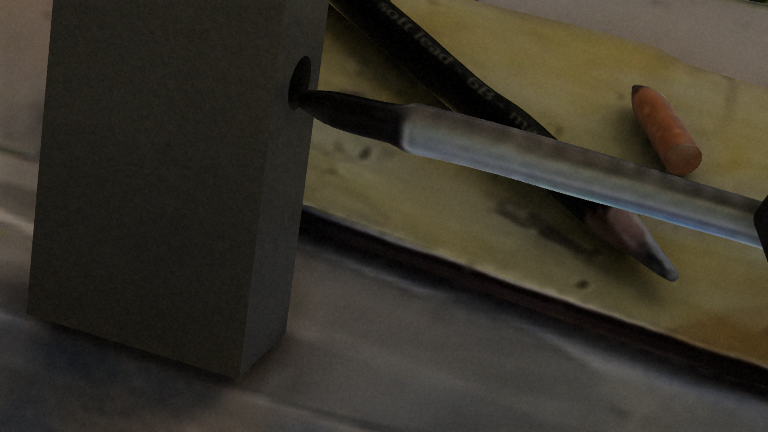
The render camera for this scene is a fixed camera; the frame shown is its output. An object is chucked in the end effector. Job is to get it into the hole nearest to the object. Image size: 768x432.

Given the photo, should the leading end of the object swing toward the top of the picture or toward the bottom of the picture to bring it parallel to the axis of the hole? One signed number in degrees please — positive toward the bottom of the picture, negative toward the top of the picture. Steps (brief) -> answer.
Leading end at (300, 98)
50 mm back along its center line: (540, 164)
If it were straight, that would be at (541, 164)
The difference has a component of 0.4 px toward the bottom of the picture
At about 5.29 px/mm, that's 0.4 / 5.29 = 0.1 mm
Its rear end leans asin(0.1 / 50) = 0° that way
=> 0
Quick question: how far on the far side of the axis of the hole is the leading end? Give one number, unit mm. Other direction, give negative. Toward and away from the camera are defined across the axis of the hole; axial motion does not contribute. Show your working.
Leading end at (300, 98), hole at (299, 83)
Gap along the axis ≈ 1.7 mm
Pushed straight in, it lands at (293, 96)
Its miss has a component of 2.8 px to the near side
Scale that way ≈ 1.69 px/mm
Offset = 2.8 / 1.69 = 1.7 mm
=> -1.7
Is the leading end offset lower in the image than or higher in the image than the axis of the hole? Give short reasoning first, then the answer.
Leading end at (300, 98), hole at (299, 83)
Gap along the axis ≈ 1.7 mm
Pushed straight in, it lands at (293, 96)
Its miss has a component of 14.1 px toward the bottom of the picture
Scale that way ≈ 5.12 px/mm
Offset = 14.1 / 5.12 = 2.8 mm
=> lower
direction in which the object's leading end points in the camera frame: [-0.92, -0.26, 0.30]
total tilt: 1°
